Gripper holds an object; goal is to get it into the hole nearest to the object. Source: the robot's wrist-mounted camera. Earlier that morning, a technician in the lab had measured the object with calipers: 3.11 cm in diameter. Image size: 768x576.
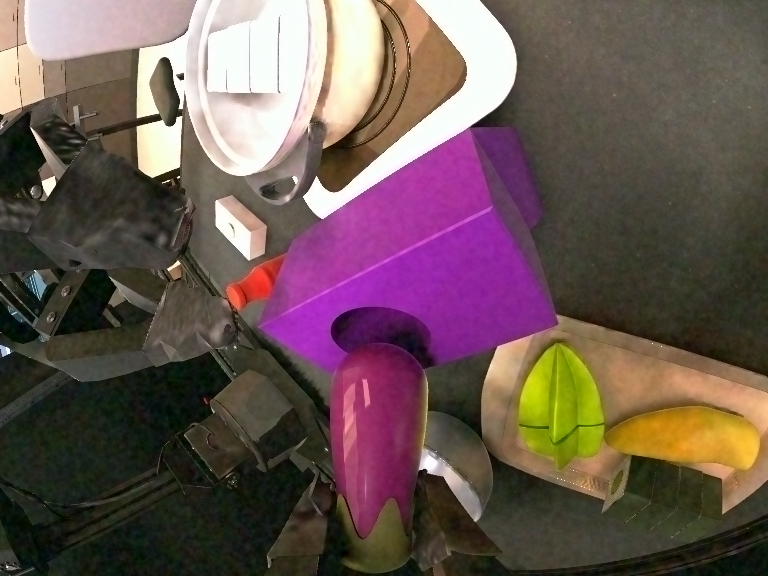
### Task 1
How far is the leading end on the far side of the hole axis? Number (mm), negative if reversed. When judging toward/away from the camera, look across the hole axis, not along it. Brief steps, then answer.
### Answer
Leading end at [381, 345], hole at [380, 338]
Gap along the axis ≈ 2.7 mm
Pushed straight in, it lands at [382, 338]
Its miss has a component of 0.2 px further from the camera
Scale that way ≈ 1.59 px/mm
Offset = 0.2 / 1.59 = 0.1 mm
Answer: 0.1
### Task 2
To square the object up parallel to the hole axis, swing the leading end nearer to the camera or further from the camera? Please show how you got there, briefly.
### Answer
If it were straight, the object would be seen about 58° from end-on
It's seen about 70° from end-on
Its back end leans 70 - 58 = 12° further from the camera, so its leading end points nearer to the camera
Answer: further
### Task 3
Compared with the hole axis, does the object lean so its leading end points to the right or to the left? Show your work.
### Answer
Leading end at [381, 345]
50 mm back along its center line: [375, 497]
If it were straight, that would be at [363, 496]
The difference has a component of 12.7 px to the right
At about 3.5 px/mm, that's 12.7 / 3.5 = 3.6 mm
Its back end leans asin(3.6 / 50) = 4° that way, so its leading end points to the left
Answer: left
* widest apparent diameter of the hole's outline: 101 px
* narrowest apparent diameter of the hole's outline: 56 px
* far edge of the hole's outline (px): [377, 362]
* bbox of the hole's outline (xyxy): [330, 306, 431, 363]
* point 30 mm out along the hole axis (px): [370, 421]
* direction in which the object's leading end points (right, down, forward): [0.03, -0.87, 0.49]
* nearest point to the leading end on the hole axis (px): [379, 345]
